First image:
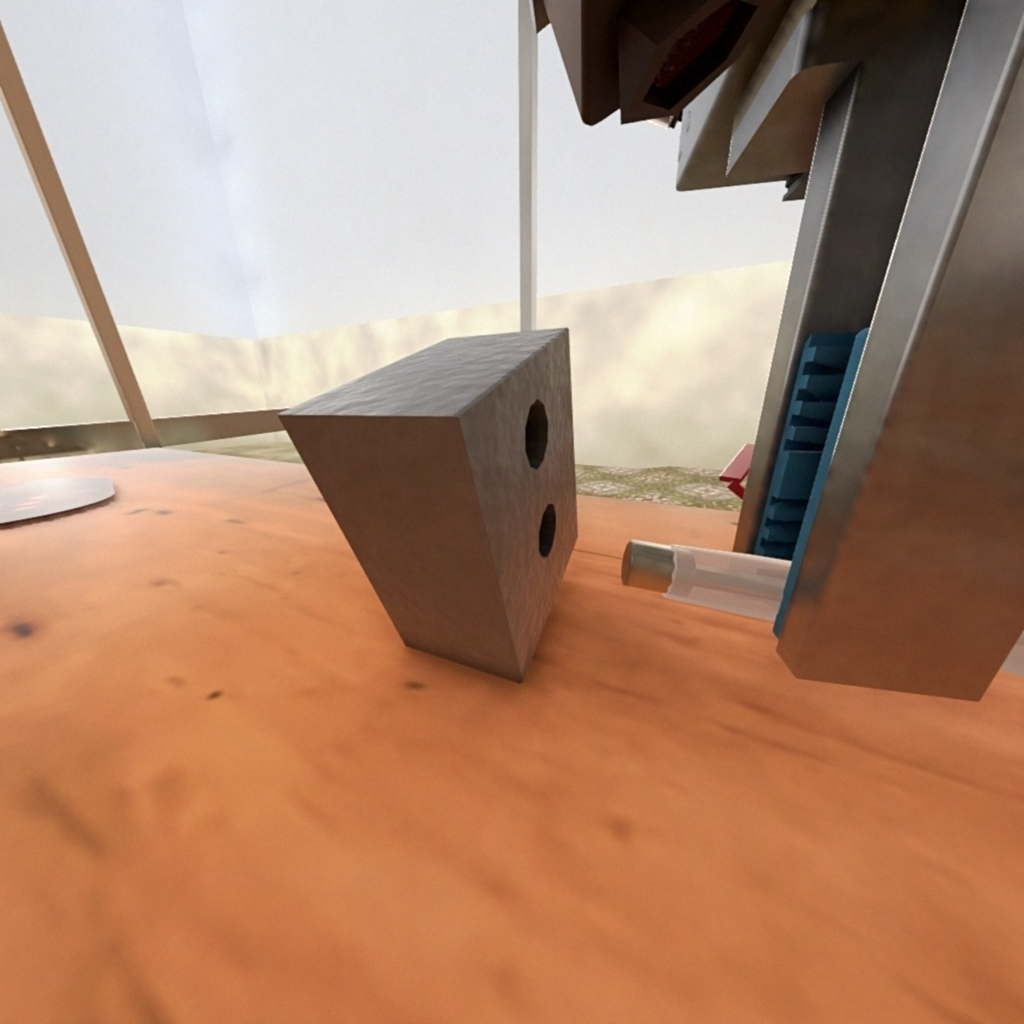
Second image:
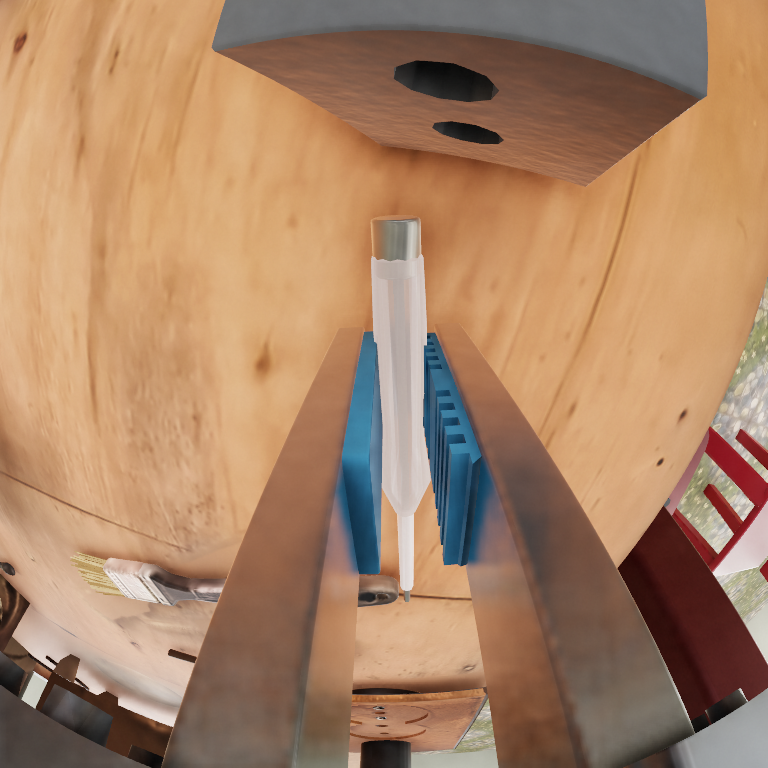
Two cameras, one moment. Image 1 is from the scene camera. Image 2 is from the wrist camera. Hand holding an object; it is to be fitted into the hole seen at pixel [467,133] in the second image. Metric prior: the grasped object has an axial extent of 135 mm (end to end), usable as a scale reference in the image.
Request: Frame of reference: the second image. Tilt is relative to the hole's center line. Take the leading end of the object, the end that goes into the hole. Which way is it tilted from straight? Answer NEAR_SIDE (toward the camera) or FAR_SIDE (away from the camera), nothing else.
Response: NEAR_SIDE
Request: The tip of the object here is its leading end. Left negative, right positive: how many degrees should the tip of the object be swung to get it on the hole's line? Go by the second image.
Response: 12°
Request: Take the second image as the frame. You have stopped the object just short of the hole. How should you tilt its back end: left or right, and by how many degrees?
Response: Left, 12°
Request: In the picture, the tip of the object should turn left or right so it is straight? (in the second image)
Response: right
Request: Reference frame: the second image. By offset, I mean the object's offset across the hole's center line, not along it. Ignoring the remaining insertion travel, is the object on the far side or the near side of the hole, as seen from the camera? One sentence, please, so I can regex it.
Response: It is on the near side.
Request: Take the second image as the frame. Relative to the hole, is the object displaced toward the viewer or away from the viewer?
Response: Toward the viewer
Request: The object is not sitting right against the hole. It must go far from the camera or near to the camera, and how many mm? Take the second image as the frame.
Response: Far from the camera, by 1.1 mm.
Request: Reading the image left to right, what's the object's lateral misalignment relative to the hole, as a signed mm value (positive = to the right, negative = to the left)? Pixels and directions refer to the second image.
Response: -9.9 mm
